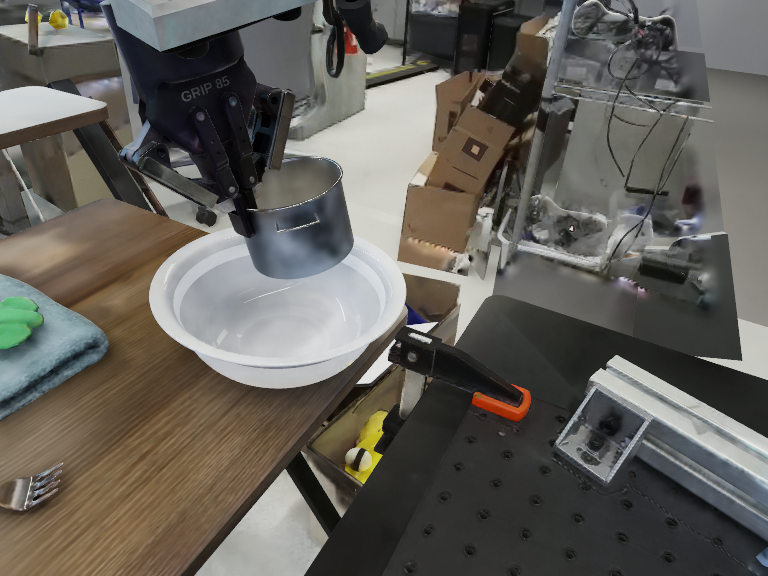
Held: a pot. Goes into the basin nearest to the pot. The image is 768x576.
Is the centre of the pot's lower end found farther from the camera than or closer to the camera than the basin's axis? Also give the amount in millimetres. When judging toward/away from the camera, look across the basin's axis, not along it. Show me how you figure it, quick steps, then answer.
Leading end at [303, 249], basin at [284, 282]
Gap along the axis ≈ 14.4 mm
Pushed straight in, it lands at [303, 263]
Its miss has a component of 18.1 px farther from the camera
Scale that way ≈ 0.62 px/mm
Offset = 18.1 / 0.62 = 29.2 mm
So: Farther, 29.2 mm
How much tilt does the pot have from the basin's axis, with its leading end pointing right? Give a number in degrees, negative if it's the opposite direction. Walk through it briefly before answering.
Leading end at [303, 249]
50 mm back along its center line: [289, 199]
If it were straight, that would be at [303, 197]
The difference has a component of 13.6 px left
At about 1.23 px/mm, that's 13.6 / 1.23 = 11.1 mm
Its tail end leans asin(11.1 / 50) = 13° that way, so its leading end points right
So: 13
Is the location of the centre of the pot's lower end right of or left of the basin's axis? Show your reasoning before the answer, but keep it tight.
Leading end at [303, 249], basin at [284, 282]
Gap along the axis ≈ 14.4 mm
Pushed straight in, it lands at [303, 263]
Its miss has a component of 19.4 px right
Scale that way ≈ 1.17 px/mm
Offset = 19.4 / 1.17 = 16.6 mm
So: Right
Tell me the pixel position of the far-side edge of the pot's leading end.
[302, 225]
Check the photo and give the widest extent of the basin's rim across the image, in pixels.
240 px
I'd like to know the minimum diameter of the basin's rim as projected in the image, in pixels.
132 px
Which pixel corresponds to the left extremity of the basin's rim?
[162, 284]
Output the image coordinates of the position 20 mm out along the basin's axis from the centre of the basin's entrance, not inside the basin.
[284, 262]
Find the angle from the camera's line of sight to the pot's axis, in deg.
60°
